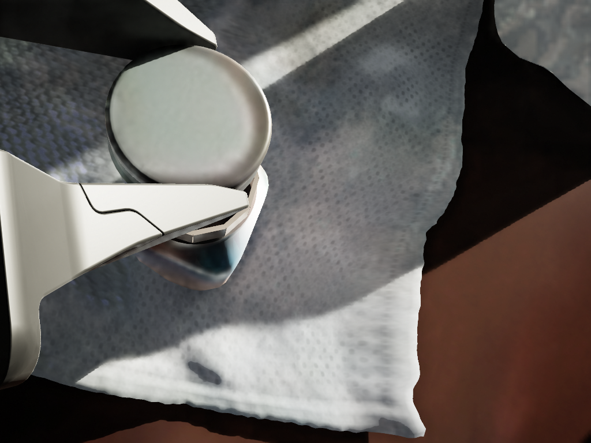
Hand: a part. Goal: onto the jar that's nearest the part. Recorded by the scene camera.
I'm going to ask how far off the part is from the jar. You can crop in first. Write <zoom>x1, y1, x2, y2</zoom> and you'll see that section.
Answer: <zoom>30, 40, 300, 310</zoom>
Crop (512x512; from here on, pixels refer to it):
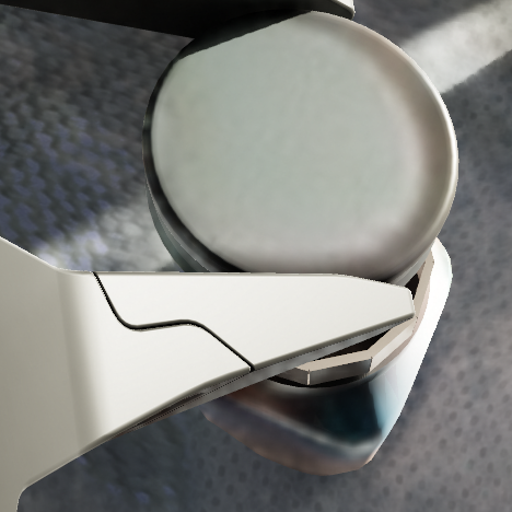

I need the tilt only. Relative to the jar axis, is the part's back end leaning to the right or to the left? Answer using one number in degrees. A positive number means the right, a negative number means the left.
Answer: 5

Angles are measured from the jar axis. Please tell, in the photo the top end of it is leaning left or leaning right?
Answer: right

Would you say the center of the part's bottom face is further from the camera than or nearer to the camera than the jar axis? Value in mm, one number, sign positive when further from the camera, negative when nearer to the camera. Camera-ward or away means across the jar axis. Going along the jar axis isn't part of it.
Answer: 7.7

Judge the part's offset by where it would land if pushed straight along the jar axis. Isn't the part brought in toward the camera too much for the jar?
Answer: No
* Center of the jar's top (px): (315, 254)
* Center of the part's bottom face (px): (299, 183)
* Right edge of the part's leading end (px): (442, 193)
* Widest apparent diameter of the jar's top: 242 px
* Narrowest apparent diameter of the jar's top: 221 px
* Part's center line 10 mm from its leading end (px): (305, 154)
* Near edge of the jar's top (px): (314, 370)
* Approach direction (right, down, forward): [-0.19, 0.27, 0.94]
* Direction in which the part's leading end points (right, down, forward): [-0.27, 0.25, 0.93]
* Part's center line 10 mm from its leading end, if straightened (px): (299, 152)
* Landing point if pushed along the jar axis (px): (300, 206)
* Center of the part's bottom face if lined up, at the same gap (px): (315, 234)
